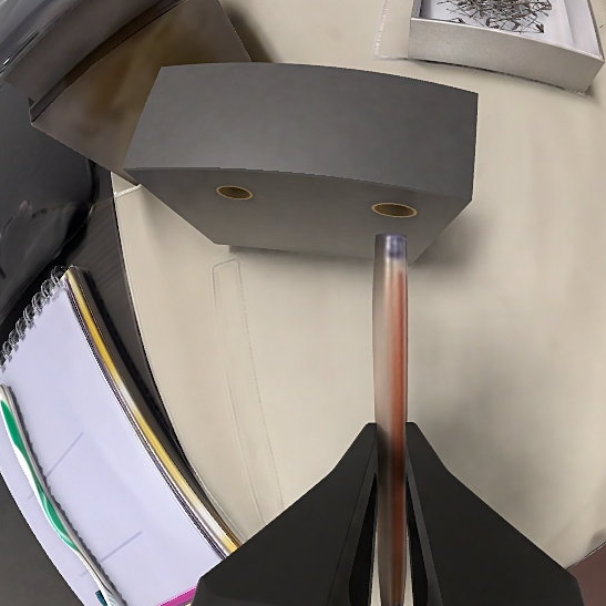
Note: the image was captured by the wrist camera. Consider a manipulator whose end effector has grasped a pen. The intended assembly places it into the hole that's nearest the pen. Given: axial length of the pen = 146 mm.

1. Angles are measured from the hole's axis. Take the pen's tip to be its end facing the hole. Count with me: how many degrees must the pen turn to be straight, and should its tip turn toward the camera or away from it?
5 degrees, away from the camera.

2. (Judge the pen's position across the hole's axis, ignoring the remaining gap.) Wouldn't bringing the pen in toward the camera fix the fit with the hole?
Yes

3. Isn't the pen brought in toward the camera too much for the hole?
No

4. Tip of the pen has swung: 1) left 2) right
1
